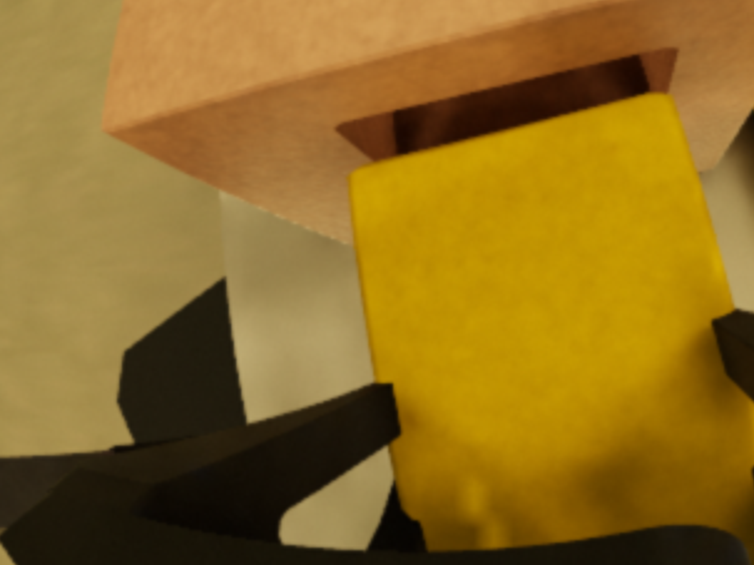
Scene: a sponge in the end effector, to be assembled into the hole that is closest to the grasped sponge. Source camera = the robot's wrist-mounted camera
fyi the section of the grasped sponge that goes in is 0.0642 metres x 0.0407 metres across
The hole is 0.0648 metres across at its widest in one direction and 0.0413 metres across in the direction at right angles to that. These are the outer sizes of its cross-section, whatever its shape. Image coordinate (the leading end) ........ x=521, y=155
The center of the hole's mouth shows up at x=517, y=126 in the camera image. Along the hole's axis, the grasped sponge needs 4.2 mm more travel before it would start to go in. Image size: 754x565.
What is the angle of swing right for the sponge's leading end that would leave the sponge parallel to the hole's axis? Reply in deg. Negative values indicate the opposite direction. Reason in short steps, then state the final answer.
Leading end at x=521, y=155
50 mm back along its center line: x=571, y=388
If it were straight, that would be at x=572, y=389
The difference has a component of 0.7 px left
At about 5.12 px/mm, that's 0.7 / 5.12 = 0.1 mm
Its back end leans asin(0.1 / 50) = 0° that way
So: 0

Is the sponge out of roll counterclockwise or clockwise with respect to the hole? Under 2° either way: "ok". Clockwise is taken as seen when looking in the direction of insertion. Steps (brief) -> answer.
Across its leading end, its midline runs from x=388, y=187 to x=664, y=117
Matched to the hole, that would run from x=383, y=184 to x=663, y=121
So it's rolled about 5° counterclockwise
So: counterclockwise

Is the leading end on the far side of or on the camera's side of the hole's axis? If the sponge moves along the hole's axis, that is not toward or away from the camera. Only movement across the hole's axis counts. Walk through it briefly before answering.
Leading end at x=521, y=155, hole at x=517, y=126
Gap along the axis ≈ 4.2 mm
Pushed straight in, it lands at x=517, y=136
Its miss has a component of 10.1 px away from the camera
Scale that way ≈ 1.69 px/mm
Offset = 10.1 / 1.69 = 6.0 mm
So: far side

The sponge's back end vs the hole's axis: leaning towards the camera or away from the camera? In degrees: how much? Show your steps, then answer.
If it were straight, the sponge would be seen about 71° from end-on
It's seen about 73° from end-on
Its back end leans 73 - 71 = 2° away from the camera, so its leading end points towards the camera
So: away, 2°

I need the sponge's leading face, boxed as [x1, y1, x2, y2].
[344, 81, 666, 203]

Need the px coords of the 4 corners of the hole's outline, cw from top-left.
x=329, y=125, x=680, y=44, x=659, y=125, x=401, y=183

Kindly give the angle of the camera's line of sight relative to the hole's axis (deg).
69°

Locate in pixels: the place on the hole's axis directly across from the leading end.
x=521, y=145
